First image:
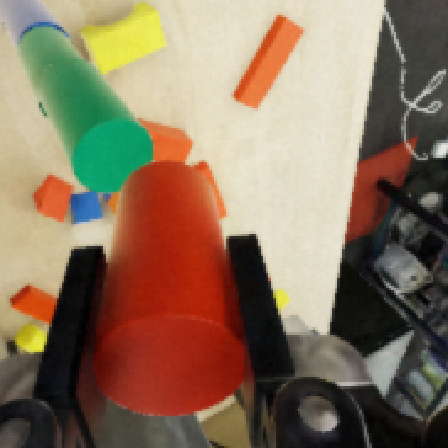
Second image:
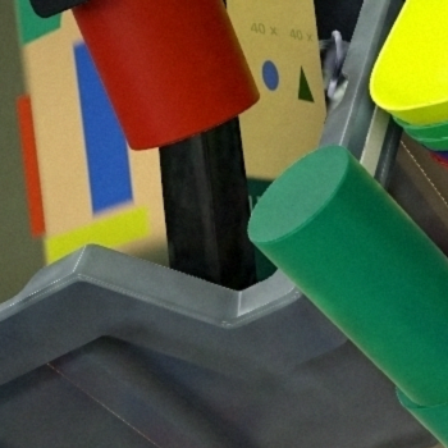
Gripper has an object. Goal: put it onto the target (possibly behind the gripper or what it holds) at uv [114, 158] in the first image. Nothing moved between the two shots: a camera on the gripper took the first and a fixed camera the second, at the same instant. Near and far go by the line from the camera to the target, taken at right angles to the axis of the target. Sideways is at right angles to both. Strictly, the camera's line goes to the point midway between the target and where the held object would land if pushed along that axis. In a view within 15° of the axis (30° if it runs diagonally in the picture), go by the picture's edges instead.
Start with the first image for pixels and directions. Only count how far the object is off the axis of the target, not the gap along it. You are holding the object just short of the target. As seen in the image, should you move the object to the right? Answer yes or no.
No

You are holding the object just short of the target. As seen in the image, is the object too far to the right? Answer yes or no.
Yes

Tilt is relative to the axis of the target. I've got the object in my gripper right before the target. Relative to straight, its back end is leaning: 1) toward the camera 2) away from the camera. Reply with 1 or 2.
1

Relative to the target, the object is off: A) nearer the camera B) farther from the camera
B

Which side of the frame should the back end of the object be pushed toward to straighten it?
Right
